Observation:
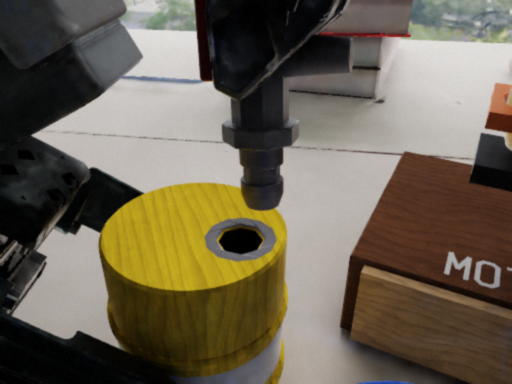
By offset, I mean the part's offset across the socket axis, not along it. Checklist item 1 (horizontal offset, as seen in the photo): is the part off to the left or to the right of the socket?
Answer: Right

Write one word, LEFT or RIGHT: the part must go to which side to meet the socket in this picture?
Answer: LEFT

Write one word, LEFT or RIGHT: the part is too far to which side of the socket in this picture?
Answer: RIGHT

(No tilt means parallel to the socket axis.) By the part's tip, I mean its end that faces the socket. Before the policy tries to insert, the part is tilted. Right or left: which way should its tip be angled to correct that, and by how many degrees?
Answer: Left, 2 degrees

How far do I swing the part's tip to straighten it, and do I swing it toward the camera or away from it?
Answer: 9°, away from the camera

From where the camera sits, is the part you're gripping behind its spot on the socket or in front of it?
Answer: In front
